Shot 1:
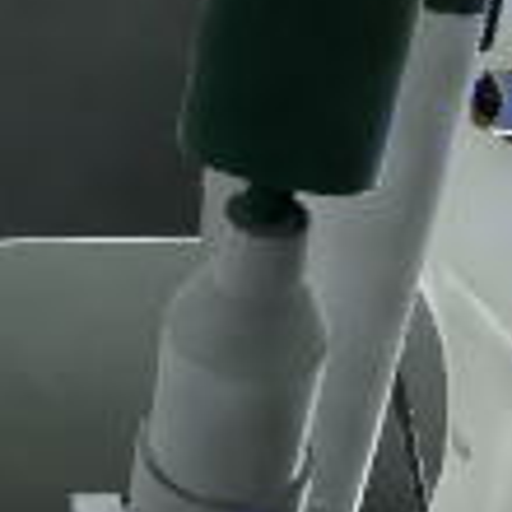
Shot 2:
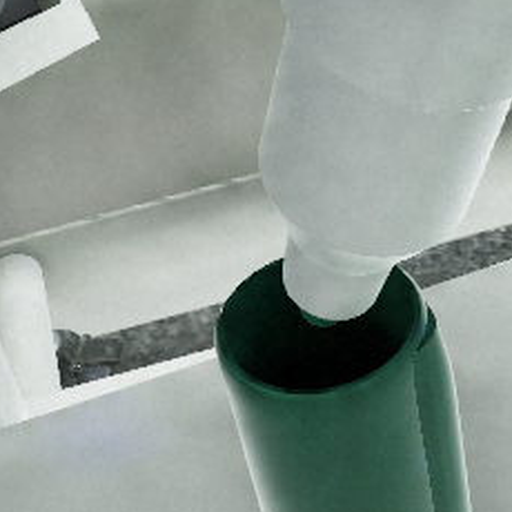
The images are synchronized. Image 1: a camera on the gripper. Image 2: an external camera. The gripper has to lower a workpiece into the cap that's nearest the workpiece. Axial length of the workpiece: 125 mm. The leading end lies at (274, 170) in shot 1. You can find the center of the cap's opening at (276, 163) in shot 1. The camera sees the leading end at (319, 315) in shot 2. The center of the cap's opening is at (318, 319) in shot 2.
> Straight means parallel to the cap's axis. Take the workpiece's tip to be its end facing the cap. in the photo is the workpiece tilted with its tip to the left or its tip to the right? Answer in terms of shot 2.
left
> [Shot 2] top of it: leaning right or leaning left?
right
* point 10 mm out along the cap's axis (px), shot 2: (300, 217)
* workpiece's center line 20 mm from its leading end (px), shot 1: (243, 362)
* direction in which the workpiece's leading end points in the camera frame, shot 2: [-0.18, 0.50, 0.85]
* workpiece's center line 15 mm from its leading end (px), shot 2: (362, 180)
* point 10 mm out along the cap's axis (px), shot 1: (251, 283)
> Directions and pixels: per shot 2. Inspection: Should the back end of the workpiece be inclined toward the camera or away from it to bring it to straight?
The back end should be inclined 11.4° away from the camera.
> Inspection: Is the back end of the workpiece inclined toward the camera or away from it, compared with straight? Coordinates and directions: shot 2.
The back end is inclined 11.4° toward the camera.
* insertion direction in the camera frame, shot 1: [0.15, -0.85, -0.50]
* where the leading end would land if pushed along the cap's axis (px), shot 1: (275, 162)
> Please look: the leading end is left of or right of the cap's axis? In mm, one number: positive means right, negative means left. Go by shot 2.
+0.1
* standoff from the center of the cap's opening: 0.6 mm
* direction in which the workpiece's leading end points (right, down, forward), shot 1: [0.04, -0.64, -0.77]
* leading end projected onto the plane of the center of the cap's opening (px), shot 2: (320, 321)
